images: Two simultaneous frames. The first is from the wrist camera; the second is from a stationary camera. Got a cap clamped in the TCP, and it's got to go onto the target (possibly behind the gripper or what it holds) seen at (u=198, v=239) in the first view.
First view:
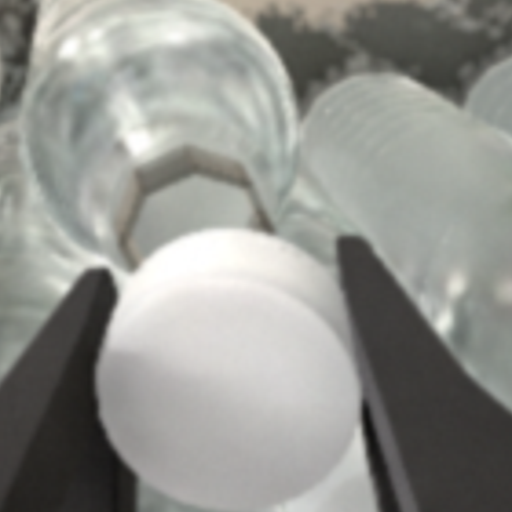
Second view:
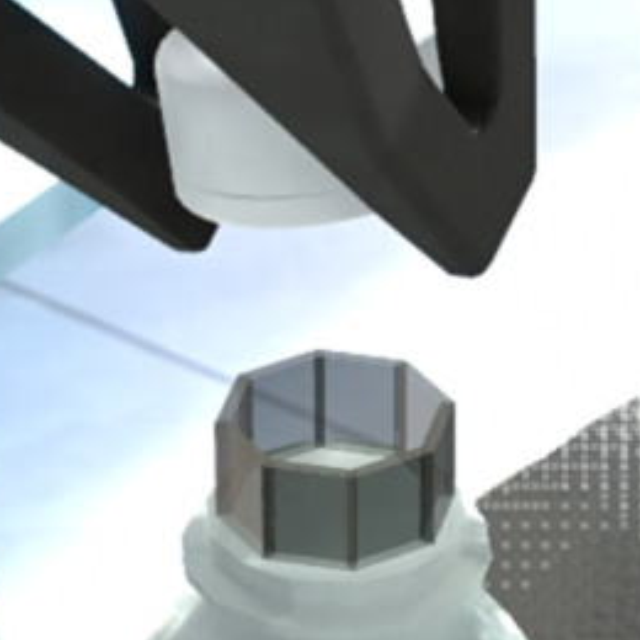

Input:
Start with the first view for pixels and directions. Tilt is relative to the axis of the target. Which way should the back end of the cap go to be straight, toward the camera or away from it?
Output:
Away from the camera, by 6°.

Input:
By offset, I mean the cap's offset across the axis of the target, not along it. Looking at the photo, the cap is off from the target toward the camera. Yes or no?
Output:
No

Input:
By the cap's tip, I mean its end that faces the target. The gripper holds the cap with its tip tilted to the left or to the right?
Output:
The tip is tilted to the right.

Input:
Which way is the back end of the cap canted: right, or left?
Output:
It's canted left.

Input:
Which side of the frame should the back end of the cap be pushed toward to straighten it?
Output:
Right
